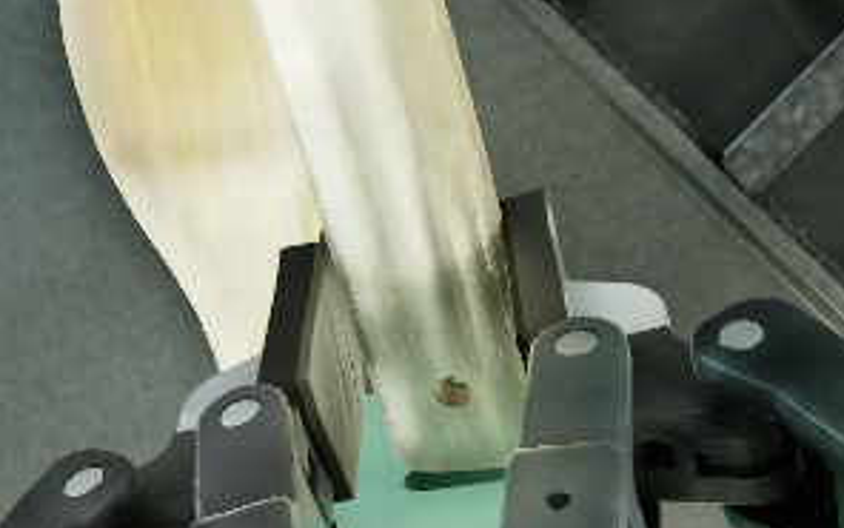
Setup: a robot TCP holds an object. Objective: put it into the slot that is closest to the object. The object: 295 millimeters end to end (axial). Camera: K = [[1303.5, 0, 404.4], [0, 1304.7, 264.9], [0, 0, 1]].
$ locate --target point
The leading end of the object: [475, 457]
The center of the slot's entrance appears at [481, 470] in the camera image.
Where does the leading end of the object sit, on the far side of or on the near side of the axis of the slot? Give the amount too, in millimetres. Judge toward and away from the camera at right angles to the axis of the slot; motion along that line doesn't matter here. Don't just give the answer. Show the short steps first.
Leading end at [475, 457], slot at [481, 470]
Gap along the axis ≈ 1.8 mm
Pushed straight in, it lands at [478, 466]
Its miss has a component of 5.1 px to the far side
Scale that way ≈ 3.29 px/mm
Offset = 5.1 / 3.29 = 1.6 mm
=> 1.6 mm to the far side
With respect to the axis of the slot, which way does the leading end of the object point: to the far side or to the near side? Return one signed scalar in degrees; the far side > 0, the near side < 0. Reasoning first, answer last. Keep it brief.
If it were straight, the object would be seen about 57° from end-on
It's seen about 43° from end-on
Its rear end leans 57 - 43 = 14° to the near side, so its leading end points to the far side
=> 14
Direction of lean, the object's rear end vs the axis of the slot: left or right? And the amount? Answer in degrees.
1 degree right
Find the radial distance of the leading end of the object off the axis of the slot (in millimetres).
1.6
